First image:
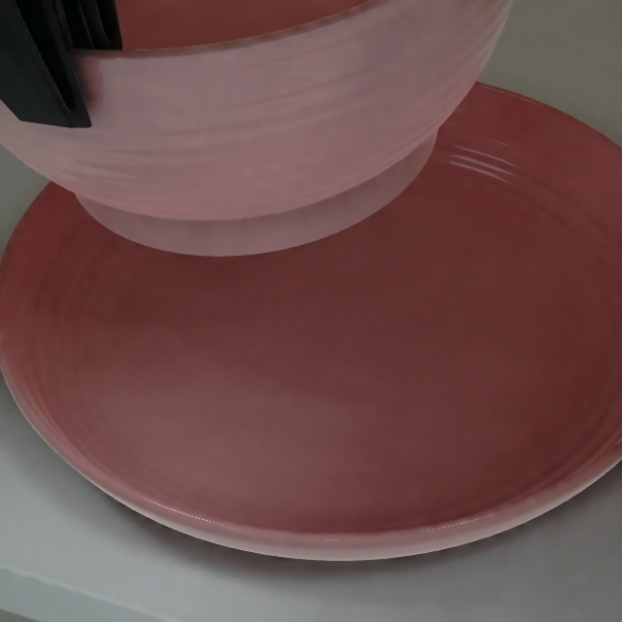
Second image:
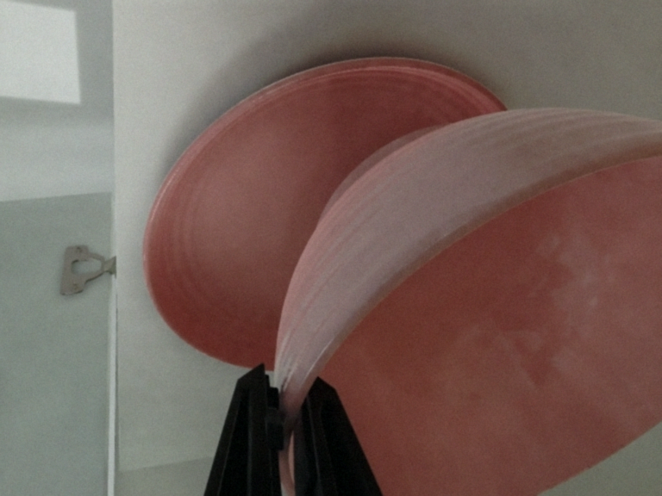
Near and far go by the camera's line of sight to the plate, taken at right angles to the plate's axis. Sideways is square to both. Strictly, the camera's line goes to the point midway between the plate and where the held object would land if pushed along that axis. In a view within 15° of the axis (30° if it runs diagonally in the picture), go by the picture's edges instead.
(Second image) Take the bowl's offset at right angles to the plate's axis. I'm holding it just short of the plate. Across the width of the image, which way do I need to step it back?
To the left.
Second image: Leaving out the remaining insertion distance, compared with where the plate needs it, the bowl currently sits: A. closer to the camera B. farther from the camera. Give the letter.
A
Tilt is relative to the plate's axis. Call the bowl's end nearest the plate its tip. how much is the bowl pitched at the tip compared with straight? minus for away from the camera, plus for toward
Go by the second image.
-5°
